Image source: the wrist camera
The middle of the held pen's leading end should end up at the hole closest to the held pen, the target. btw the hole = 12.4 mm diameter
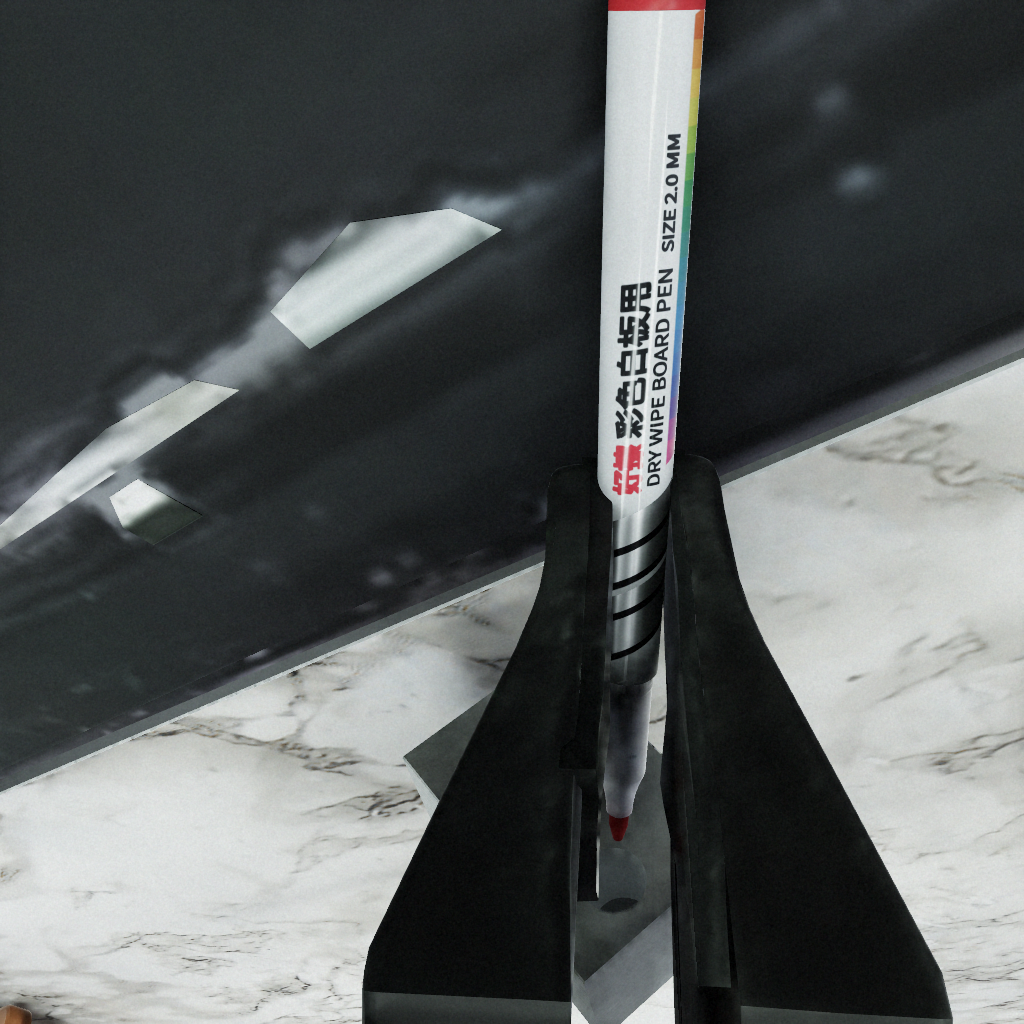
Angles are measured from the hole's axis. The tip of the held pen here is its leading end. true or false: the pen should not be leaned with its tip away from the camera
false

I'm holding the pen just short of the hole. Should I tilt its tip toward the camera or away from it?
Away from the camera.

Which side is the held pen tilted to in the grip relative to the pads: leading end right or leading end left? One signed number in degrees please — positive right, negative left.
0

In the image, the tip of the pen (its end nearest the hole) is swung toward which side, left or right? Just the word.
left
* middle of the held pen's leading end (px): (617, 839)
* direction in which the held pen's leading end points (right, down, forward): [0.01, 0.89, 0.45]
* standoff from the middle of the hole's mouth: 15.4 mm
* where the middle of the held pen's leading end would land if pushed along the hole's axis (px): (625, 878)
